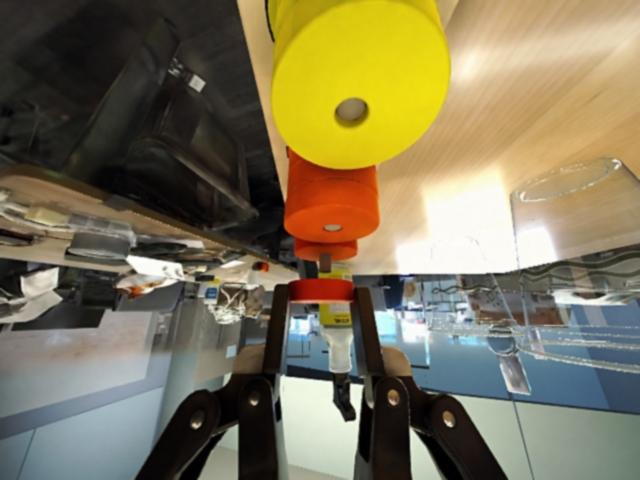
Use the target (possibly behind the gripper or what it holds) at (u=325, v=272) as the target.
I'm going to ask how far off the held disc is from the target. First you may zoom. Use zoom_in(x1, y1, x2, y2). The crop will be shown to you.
zoom_in(270, 230, 370, 330)
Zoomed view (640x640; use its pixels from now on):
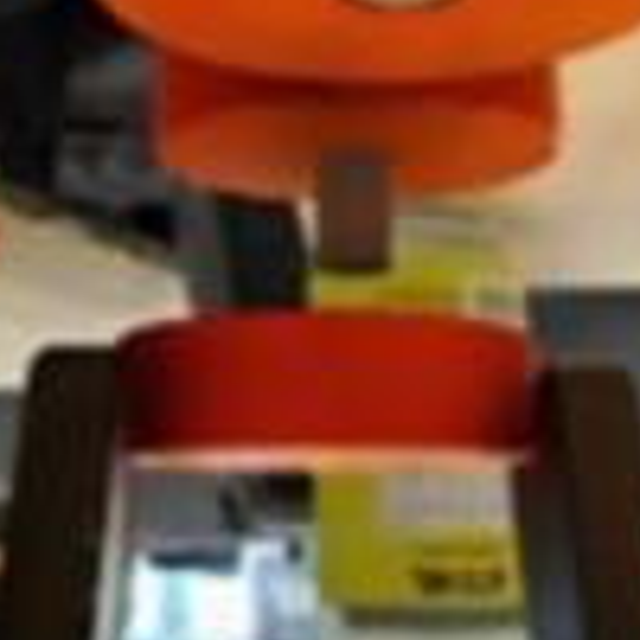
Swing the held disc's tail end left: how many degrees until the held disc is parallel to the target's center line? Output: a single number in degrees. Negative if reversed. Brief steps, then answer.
Leading end at (325, 341)
10 mm back along its center line: (325, 458)
If it were straight, that would be at (325, 458)
The difference has a component of 0.6 px left
At about 11.6 px/mm, that's 0.6 / 11.6 = 0.1 mm
Its tail end leans asin(0.1 / 10) = 1° that way, so its leading end points right
So: -1
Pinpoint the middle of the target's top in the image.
(354, 272)
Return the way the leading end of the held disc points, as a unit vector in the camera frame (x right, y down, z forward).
[0.00, -0.94, 0.33]
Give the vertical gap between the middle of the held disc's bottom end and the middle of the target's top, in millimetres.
5.7 mm
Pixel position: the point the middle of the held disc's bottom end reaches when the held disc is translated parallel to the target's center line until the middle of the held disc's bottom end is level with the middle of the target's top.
(324, 277)
